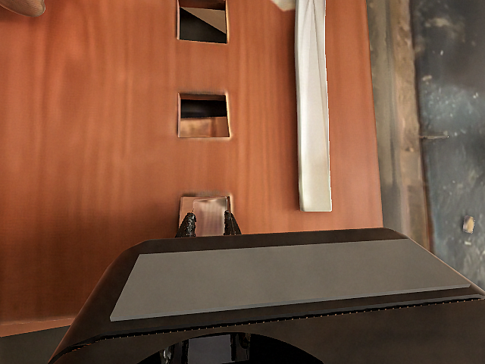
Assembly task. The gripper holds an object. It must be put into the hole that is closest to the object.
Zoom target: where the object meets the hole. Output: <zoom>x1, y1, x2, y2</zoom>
<zoom>130, 140, 260, 270</zoom>
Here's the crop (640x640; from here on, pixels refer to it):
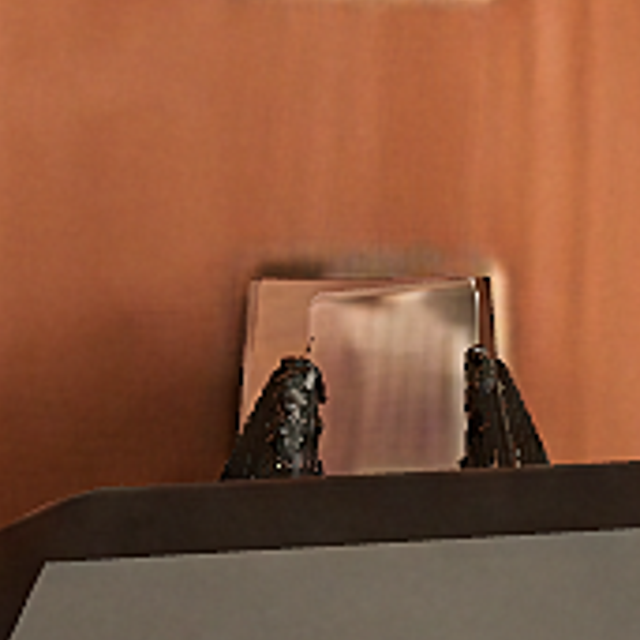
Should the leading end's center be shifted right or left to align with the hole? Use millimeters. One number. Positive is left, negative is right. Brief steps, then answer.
Leading end at (392, 404), hole at (369, 387)
Gap along the axis ≈ 4.2 mm
Pushed straight in, it lands at (392, 400)
Its miss has a component of 23.3 px right
Scale that way ≈ 7.42 px/mm
Offset = 23.3 / 7.42 = 3.1 mm
So: +3.1
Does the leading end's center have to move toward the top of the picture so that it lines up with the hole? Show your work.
Leading end at (392, 404), hole at (369, 387)
Gap along the axis ≈ 4.2 mm
Pushed straight in, it lands at (392, 400)
Its miss has a component of 13.8 px toward the bottom of the picture
Scale that way ≈ 7.39 px/mm
Offset = 13.8 / 7.39 = 1.9 mm
So: Yes
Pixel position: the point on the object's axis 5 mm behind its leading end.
(392, 415)
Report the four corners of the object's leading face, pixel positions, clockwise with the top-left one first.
(302, 282), (474, 277), (479, 520), (311, 530)
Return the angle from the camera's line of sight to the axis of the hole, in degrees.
6°
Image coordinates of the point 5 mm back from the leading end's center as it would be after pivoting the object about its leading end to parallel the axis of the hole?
(392, 408)
